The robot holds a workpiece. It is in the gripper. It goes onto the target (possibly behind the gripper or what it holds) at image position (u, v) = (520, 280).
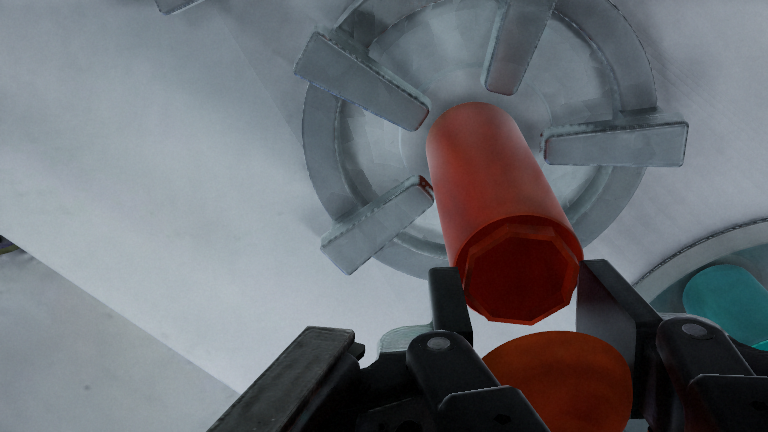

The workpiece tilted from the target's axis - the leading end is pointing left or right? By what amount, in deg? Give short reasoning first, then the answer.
Leading end at (545, 391)
10 mm back along its center line: (555, 430)
If it were straight, that would be at (553, 428)
The difference has a component of 1.5 px right
At about 5.19 px/mm, that's 1.5 / 5.19 = 0.3 mm
Its back end leans asin(0.3 / 10) = 2° that way, so its leading end points left
=> 2° left
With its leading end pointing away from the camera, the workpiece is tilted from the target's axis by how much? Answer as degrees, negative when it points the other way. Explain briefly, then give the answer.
If it were straight, the workpiece would be seen about 45° from end-on
It's seen about 48° from end-on
Its back end leans 48 - 45 = 3° away from the camera, so its leading end points towards the camera
=> -3
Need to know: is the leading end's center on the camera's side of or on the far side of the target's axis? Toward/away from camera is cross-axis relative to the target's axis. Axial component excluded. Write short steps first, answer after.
Leading end at (545, 391), target at (520, 280)
Gap along the axis ≈ 34.6 mm
Pushed straight on, it lands at (522, 294)
Its miss has a component of 14.2 px away from the camera
Scale that way ≈ 3.22 px/mm
Offset = 14.2 / 3.22 = 4.4 mm
=> far side
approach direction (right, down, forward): [0.05, -0.48, 0.87]
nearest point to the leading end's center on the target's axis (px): (543, 376)
